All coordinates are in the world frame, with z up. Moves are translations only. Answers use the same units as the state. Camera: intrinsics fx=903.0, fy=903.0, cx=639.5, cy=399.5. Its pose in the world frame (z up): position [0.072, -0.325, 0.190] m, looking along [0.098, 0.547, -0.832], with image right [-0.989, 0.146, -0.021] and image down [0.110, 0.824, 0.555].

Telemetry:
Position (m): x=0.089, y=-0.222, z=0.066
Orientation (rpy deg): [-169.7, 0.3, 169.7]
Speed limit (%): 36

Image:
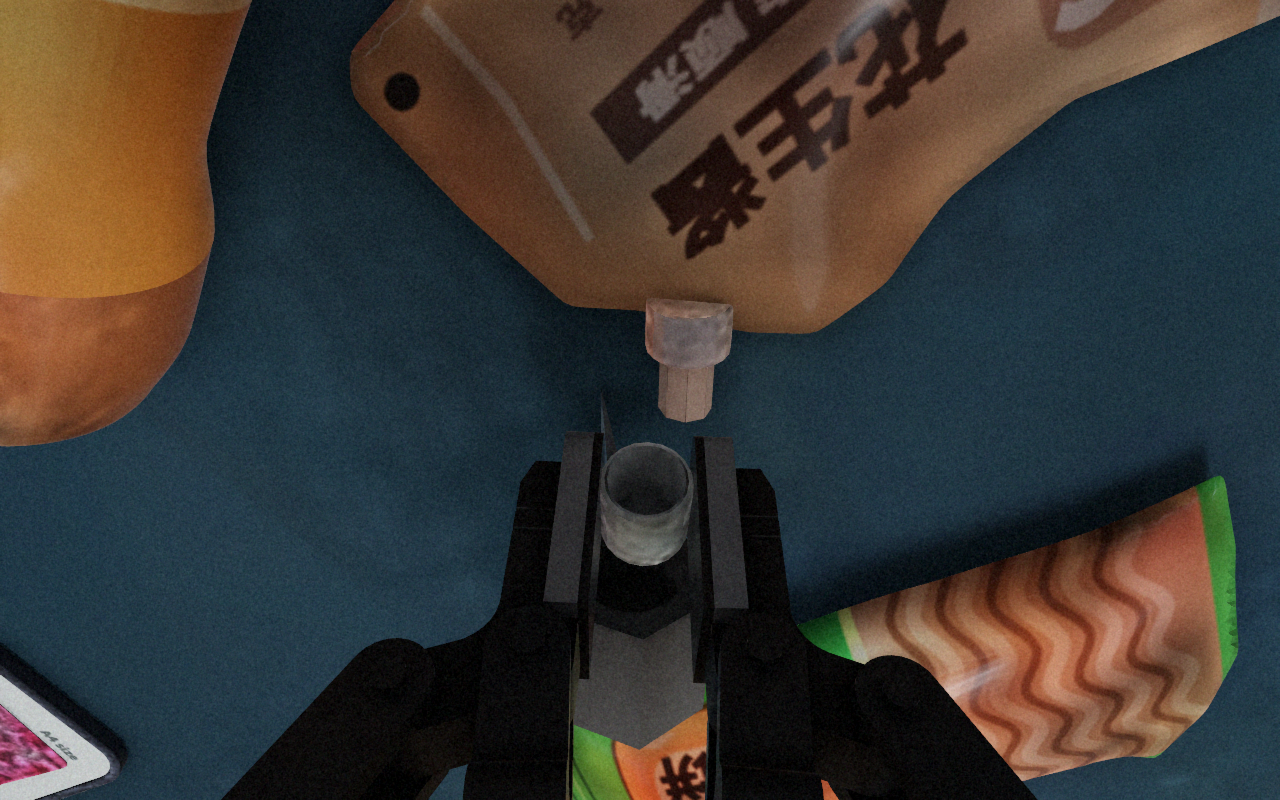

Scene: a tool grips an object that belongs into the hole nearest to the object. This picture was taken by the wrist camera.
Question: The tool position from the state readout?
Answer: x=0.089, y=-0.222, z=0.066
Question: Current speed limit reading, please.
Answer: 36%
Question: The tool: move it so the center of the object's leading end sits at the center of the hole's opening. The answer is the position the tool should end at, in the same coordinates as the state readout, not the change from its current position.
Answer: x=0.092, y=-0.215, z=0.071
